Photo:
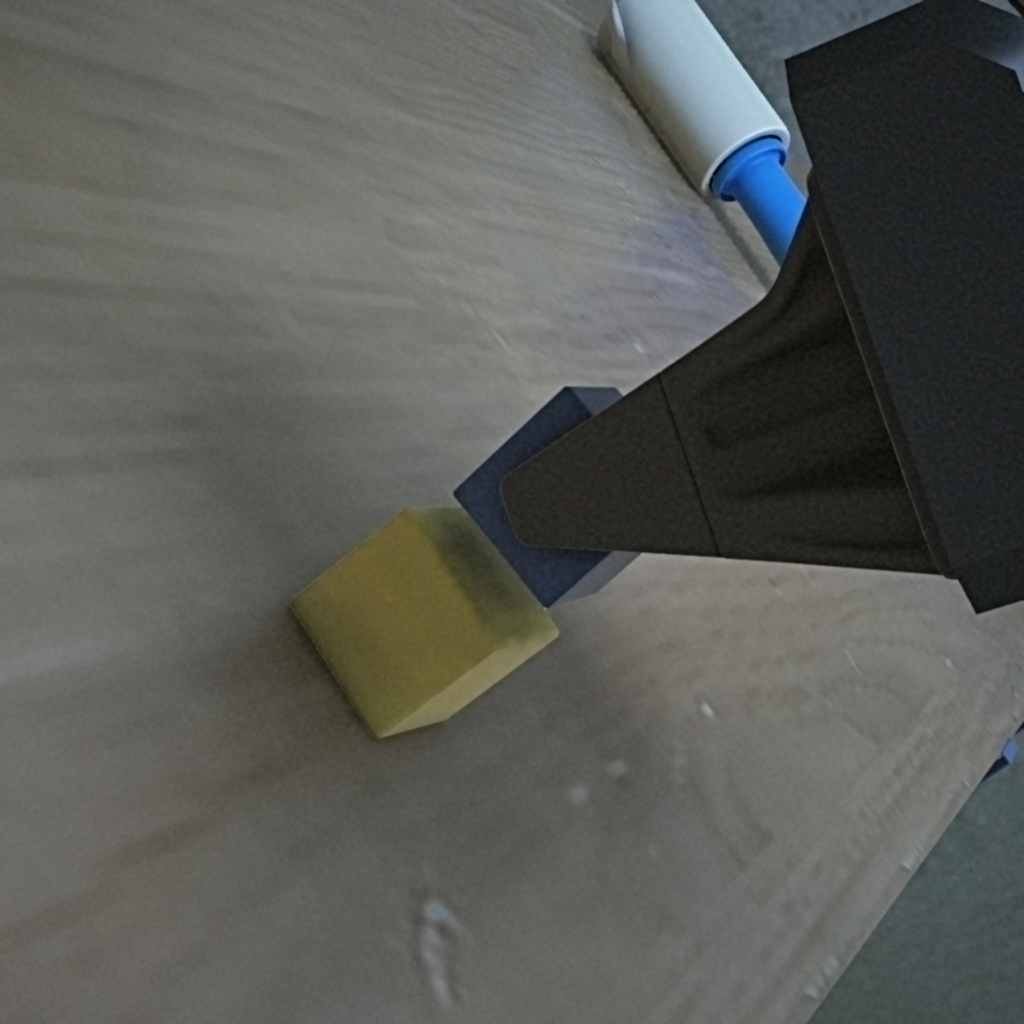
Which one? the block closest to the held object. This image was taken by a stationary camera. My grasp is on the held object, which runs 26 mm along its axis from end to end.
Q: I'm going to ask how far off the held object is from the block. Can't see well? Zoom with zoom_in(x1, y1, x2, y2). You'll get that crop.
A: zoom_in(310, 420, 640, 750)
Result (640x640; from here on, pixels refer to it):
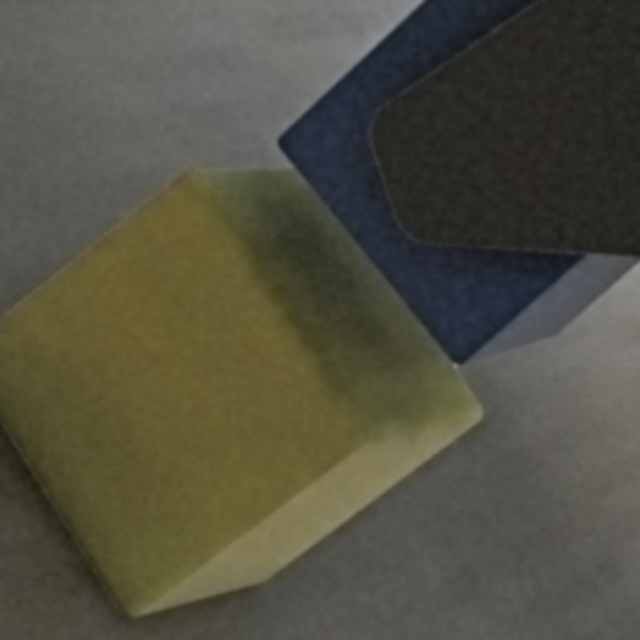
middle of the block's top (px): (343, 293)
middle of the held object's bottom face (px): (415, 243)
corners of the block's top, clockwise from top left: (185, 163), (322, 160), (492, 415), (367, 440)
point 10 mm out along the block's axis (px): (432, 224)
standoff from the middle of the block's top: 8 mm
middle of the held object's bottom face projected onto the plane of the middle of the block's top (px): (349, 295)
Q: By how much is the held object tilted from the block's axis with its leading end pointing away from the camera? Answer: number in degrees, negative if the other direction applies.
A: -1.1
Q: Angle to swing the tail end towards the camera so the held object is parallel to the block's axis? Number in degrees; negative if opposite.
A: +1.1
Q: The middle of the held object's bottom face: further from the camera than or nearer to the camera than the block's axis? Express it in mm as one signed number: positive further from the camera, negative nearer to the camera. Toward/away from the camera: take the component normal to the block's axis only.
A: +1
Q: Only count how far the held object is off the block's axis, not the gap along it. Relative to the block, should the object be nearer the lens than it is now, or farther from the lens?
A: Nearer
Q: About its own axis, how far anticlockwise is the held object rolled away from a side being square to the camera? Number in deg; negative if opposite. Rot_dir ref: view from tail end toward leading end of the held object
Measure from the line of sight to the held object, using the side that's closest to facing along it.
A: -10.3
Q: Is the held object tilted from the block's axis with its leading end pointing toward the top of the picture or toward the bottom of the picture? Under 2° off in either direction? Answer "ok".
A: down
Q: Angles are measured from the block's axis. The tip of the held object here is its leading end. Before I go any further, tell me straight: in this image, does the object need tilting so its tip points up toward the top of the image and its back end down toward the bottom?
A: Yes
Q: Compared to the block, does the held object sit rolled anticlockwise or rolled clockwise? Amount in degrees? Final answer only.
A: 3.3° anticlockwise
